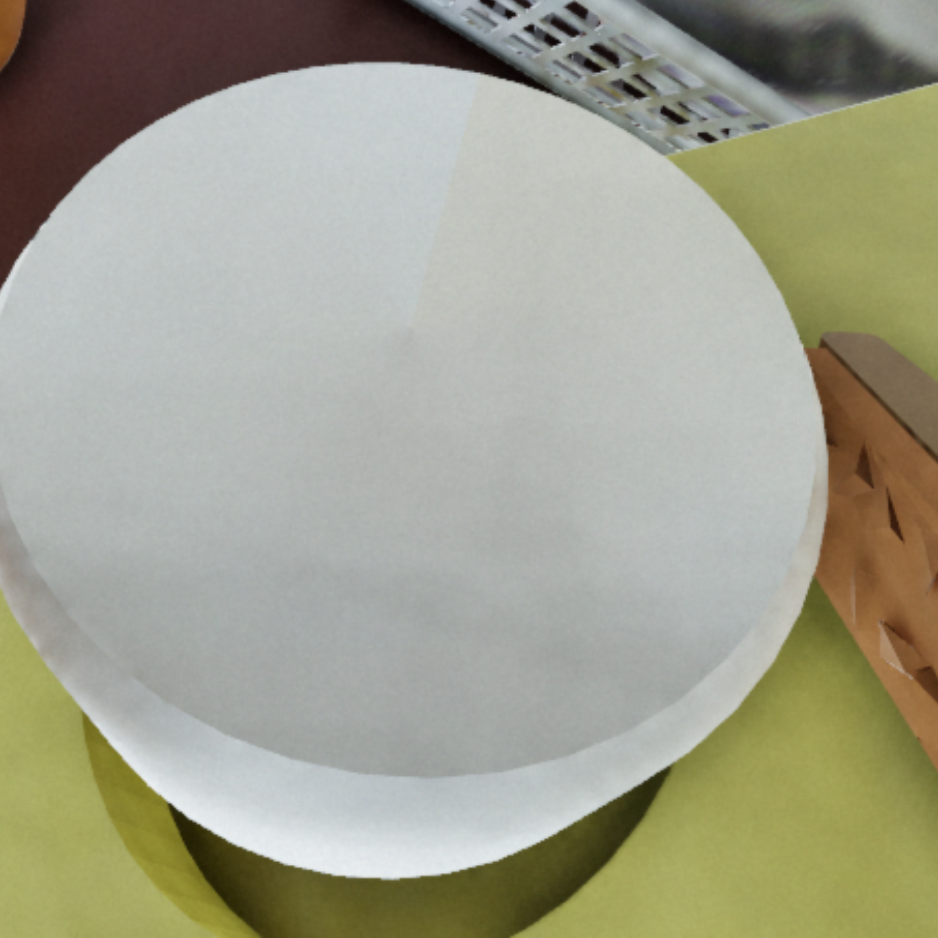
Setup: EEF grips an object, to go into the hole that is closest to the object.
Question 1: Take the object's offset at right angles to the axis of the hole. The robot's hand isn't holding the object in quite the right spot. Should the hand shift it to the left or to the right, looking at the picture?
It should shift it to the left.
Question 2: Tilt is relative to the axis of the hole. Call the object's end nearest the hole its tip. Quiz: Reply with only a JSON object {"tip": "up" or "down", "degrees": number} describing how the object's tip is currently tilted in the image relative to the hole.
{"tip": "up", "degrees": 3.1}
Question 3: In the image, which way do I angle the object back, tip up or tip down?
Tip down
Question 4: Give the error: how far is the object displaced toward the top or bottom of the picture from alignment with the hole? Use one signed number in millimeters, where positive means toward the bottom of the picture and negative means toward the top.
-2 mm
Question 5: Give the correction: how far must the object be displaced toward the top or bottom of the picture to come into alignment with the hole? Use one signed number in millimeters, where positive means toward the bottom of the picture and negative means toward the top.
+2 mm
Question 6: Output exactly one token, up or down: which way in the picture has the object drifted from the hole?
up
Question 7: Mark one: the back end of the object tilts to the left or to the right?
right
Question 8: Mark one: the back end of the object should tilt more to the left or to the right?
left
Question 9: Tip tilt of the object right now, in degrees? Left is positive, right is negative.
+20.7°
